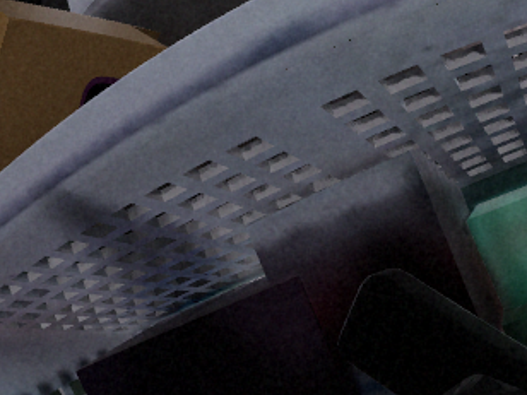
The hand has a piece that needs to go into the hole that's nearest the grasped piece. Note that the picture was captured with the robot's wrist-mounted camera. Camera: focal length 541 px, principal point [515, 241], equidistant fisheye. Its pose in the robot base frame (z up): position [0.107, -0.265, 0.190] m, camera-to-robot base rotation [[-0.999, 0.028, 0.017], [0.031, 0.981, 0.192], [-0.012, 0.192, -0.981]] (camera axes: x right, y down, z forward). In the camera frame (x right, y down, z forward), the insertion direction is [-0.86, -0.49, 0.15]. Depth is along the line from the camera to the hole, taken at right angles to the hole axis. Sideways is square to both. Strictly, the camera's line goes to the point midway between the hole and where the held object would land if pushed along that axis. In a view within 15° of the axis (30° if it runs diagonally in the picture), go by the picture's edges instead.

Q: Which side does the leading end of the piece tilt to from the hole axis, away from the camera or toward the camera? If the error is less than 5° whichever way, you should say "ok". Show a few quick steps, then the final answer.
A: If it were straight, the piece would be seen about 71° from end-on
It's seen about 71° from end-on
Its rear end leans 71 - 71 = 0°
Final answer: ok
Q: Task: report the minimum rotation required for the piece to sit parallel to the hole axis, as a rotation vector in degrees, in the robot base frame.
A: [0, 0, 0]
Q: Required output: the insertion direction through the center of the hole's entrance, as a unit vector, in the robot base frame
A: [0.85, -0.48, -0.23]
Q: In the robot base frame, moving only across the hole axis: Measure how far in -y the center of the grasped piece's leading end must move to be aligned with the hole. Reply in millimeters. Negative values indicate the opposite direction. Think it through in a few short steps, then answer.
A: Move down in the image ≈ 1.7 mm, along [0.53, 0.73, 0.42]
Move away from the camera ≈ 3.2 mm, along [0.03, 0.48, -0.88]
y: 1.7 × 0.73 + 3.2 × 0.48 = 2.8 mm
Final answer: -2.8
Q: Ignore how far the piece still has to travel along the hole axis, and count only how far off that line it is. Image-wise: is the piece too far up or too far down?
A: Too far up
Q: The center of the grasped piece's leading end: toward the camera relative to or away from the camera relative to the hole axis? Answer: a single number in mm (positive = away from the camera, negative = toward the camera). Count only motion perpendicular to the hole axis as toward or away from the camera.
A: -3.2
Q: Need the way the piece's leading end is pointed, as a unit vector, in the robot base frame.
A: [0.84, -0.48, -0.24]
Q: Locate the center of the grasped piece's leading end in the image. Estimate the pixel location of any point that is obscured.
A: [359, 306]
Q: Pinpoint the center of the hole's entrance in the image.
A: [100, 118]
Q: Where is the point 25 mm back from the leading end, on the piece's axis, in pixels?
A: [449, 365]
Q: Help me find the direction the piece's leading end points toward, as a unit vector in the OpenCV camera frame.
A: [-0.86, -0.49, 0.16]
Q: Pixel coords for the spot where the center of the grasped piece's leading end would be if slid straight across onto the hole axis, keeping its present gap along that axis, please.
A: [358, 314]
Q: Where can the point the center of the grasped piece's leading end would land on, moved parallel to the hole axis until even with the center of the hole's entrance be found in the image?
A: [98, 109]
